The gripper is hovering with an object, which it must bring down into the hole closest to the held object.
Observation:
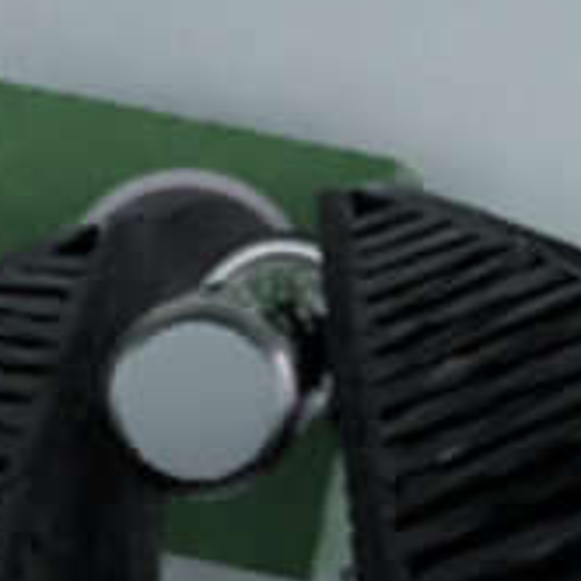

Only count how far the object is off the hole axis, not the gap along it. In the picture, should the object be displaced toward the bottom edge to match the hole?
No

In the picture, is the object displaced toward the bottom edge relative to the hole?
Yes

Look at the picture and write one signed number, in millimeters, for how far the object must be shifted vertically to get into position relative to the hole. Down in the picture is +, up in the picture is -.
-1.8 mm

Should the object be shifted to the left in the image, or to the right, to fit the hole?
It should be shifted to the left.

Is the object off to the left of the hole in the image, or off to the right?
It's off to the right.

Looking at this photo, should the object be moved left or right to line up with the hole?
It should be moved left.

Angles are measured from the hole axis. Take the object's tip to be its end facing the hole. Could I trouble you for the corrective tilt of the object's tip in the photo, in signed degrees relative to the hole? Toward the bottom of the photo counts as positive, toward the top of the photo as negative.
+4°

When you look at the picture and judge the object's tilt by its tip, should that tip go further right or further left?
The tip should go further right.

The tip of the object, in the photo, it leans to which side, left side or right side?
left

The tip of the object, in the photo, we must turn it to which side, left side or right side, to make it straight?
right
